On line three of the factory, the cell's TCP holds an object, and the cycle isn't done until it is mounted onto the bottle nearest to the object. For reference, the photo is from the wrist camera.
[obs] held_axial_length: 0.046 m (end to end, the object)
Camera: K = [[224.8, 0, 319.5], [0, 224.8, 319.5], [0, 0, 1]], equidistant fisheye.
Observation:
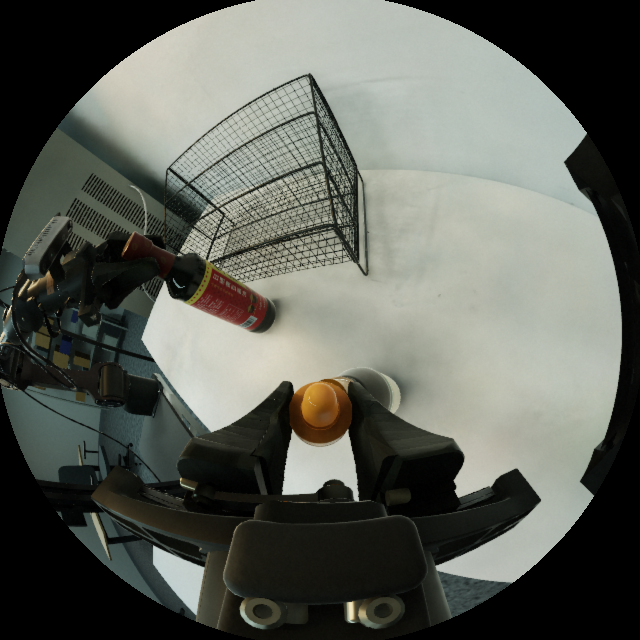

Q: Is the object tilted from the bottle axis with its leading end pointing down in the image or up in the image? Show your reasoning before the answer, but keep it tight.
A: Leading end at (320, 418)
30 mm back along its center line: (320, 405)
If it were straight, that would be at (288, 423)
The difference has a component of 15.6 px up in the image
At about 2.38 px/mm, that's 15.6 / 2.38 = 6.6 mm
Its rear end leans asin(6.6 / 30) = 13° that way, so its leading end points down in the image
Answer: down

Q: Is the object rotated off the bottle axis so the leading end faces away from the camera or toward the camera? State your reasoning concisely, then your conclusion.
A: Leading end at (320, 418)
30 mm back along its center line: (320, 405)
If it were straight, that would be at (288, 423)
The difference has a component of 28.1 px toward the camera
At about 2.12 px/mm, that's 28.1 / 2.12 = 13.3 mm
Its rear end leans asin(13.3 / 30) = 26° that way, so its leading end points away from the camera
Answer: away

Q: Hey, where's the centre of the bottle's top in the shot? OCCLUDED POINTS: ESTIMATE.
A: (327, 400)

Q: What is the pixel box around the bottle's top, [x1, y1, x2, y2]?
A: [308, 378, 347, 421]

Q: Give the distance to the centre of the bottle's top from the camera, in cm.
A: 13.3 cm

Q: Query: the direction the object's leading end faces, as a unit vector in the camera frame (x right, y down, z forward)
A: [0.00, 0.58, 0.82]

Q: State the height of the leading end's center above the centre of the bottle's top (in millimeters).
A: 11.6 mm

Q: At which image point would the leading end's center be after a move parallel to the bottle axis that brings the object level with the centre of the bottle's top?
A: (328, 417)
